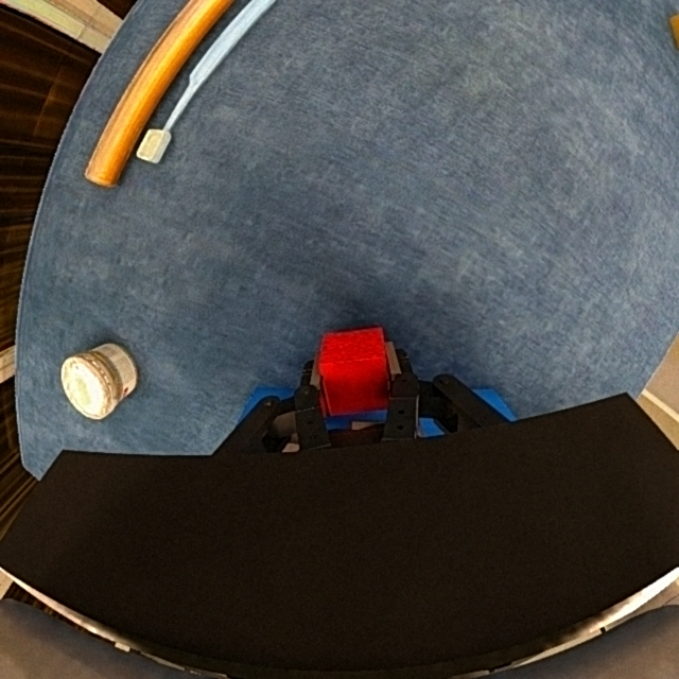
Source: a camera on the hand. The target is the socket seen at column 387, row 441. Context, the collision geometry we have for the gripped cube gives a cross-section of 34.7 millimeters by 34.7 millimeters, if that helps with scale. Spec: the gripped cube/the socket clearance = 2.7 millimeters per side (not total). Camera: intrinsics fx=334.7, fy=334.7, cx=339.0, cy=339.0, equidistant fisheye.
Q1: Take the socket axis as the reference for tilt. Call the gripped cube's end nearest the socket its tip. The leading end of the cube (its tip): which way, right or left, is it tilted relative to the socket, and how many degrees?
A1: Right, 8°
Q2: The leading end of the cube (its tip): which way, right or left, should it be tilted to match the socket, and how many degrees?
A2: Left, 8°
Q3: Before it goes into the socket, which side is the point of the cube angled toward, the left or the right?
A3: It's angled toward the right.
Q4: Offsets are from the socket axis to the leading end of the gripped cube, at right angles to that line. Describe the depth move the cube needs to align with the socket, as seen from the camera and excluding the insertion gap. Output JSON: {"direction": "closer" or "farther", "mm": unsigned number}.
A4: {"direction": "closer", "mm": 23.2}
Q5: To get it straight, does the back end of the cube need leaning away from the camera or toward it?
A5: Away from the camera
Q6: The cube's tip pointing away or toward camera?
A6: away
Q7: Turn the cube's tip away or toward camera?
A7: toward
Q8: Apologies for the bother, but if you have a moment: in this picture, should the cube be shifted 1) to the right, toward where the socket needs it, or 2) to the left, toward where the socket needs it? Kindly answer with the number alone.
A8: 1
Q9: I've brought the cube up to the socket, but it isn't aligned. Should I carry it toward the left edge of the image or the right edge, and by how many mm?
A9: The right edge, 18.0 mm
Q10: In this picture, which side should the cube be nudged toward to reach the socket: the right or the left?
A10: It should be nudged toward the right.
